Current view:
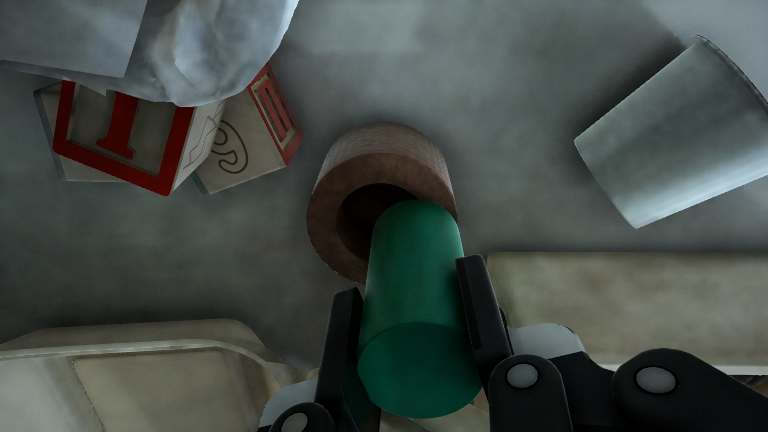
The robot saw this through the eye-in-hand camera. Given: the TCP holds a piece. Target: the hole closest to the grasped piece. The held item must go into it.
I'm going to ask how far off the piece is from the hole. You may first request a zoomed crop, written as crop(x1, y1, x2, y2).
crop(240, 92, 580, 432)
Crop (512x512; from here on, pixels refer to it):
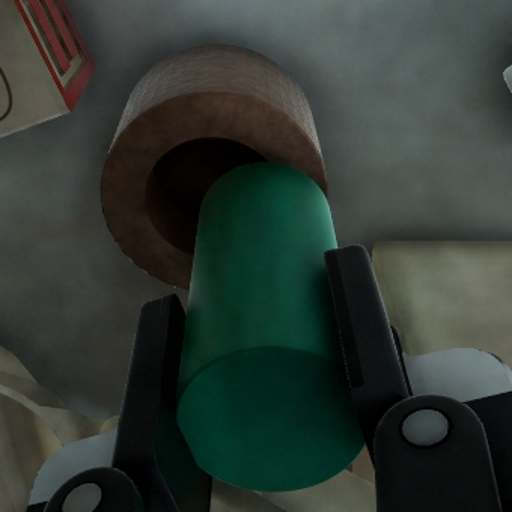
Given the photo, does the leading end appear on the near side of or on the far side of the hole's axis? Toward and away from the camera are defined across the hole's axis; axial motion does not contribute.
far side
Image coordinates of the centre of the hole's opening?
(213, 200)
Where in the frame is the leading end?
(264, 220)
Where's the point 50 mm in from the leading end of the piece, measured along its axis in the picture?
(272, 379)
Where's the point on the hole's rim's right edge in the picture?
(284, 200)
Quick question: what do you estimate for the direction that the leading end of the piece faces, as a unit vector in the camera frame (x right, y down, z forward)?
[0.03, -0.46, 0.89]
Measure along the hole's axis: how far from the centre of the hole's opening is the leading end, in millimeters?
0 mm
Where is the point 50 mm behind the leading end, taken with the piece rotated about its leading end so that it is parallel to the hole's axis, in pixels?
(275, 379)
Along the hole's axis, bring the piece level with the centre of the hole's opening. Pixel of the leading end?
(264, 219)
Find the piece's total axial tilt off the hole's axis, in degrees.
0.5°
